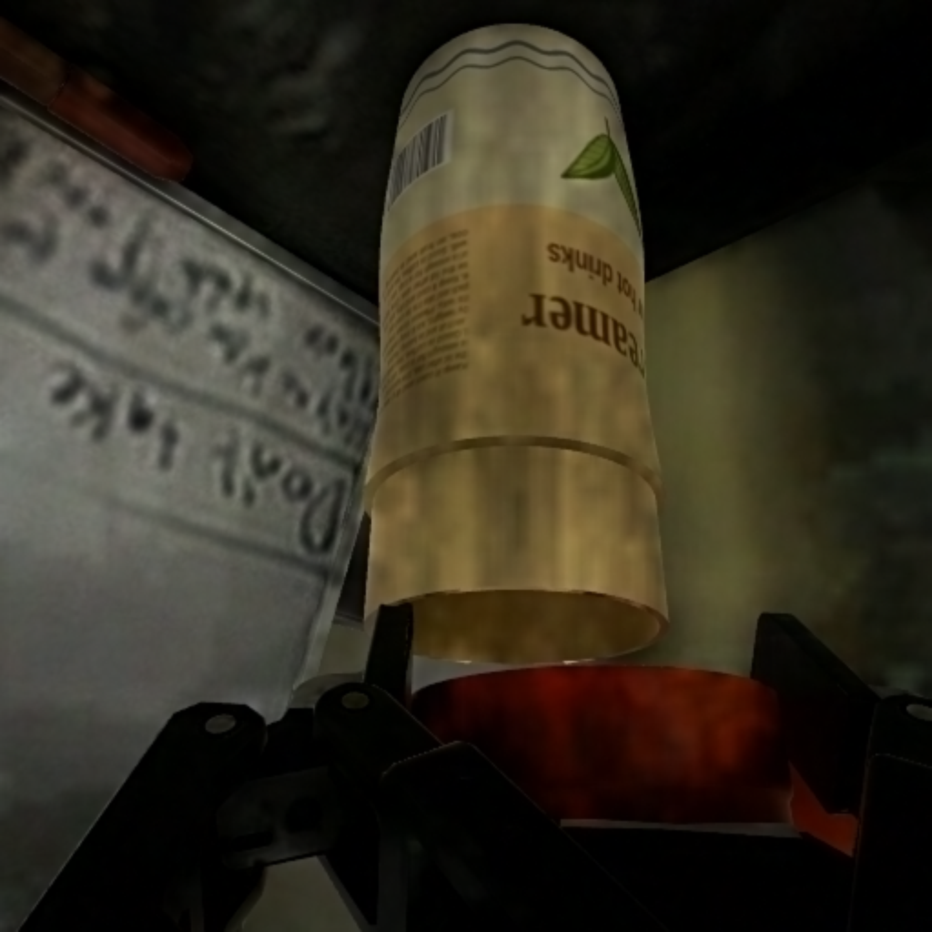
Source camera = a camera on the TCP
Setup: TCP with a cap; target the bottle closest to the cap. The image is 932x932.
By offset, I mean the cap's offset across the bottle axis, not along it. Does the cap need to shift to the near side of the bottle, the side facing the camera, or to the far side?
far
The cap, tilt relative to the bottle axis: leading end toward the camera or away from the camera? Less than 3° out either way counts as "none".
none
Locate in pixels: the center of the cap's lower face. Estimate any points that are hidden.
[586, 703]
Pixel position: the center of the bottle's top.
[512, 633]
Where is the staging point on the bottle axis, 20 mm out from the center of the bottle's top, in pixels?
[514, 725]
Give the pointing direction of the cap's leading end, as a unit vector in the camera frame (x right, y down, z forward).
[0.01, -0.89, 0.45]
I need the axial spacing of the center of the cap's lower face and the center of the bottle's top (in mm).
16.3
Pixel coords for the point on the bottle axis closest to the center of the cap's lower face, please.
[514, 708]
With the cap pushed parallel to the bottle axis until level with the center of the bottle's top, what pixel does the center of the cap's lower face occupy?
[582, 625]
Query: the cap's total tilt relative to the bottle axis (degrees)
0
